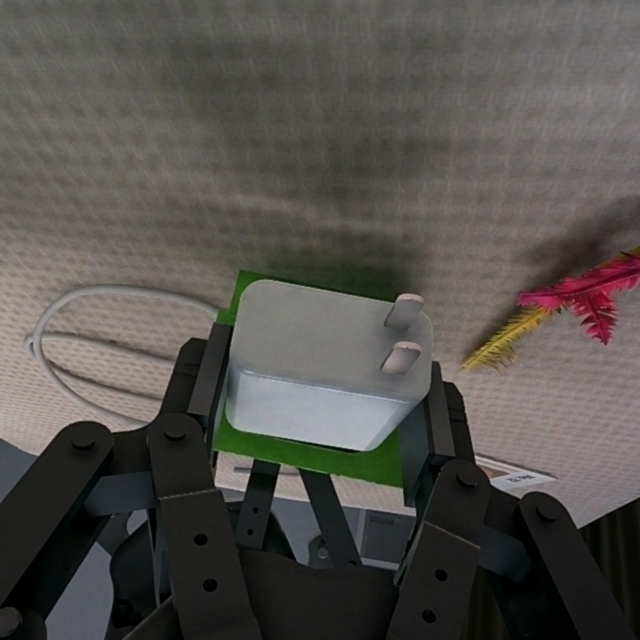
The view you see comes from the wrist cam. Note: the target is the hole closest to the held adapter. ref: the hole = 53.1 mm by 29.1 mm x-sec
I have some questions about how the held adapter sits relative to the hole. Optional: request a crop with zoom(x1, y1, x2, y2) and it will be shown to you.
zoom(150, 200, 470, 520)
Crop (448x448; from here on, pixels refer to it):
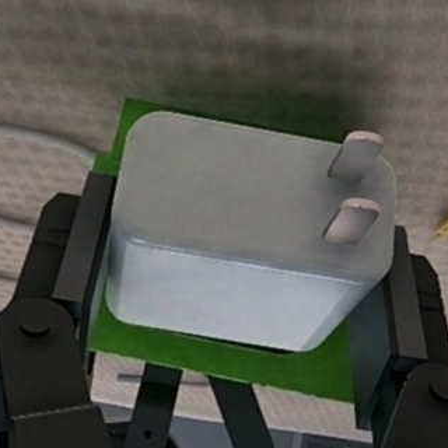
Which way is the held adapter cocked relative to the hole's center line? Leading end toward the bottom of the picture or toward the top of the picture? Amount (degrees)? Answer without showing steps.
Down, 17°
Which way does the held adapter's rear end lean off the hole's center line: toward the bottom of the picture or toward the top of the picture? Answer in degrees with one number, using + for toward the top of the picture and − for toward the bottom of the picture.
17
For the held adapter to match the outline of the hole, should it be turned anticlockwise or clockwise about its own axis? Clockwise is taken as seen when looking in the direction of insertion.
Clockwise
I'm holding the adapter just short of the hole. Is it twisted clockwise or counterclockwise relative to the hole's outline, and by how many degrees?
Counterclockwise, 3 degrees.
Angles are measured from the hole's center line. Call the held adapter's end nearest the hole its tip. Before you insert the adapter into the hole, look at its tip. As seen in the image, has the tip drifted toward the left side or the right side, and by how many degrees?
The left side, 6 degrees
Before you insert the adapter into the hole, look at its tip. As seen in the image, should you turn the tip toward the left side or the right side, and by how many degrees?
The right side, 6 degrees
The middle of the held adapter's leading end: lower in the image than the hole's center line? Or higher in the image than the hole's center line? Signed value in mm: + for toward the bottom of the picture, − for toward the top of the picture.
0.1
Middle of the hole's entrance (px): (219, 283)
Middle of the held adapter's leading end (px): (221, 282)
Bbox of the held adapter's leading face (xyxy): [100, 210, 332, 357]
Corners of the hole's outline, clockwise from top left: (127, 203), (334, 247), (312, 364), (100, 319)
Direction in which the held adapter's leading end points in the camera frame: [-0.16, 0.43, 0.89]
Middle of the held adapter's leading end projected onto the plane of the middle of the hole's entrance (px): (219, 283)
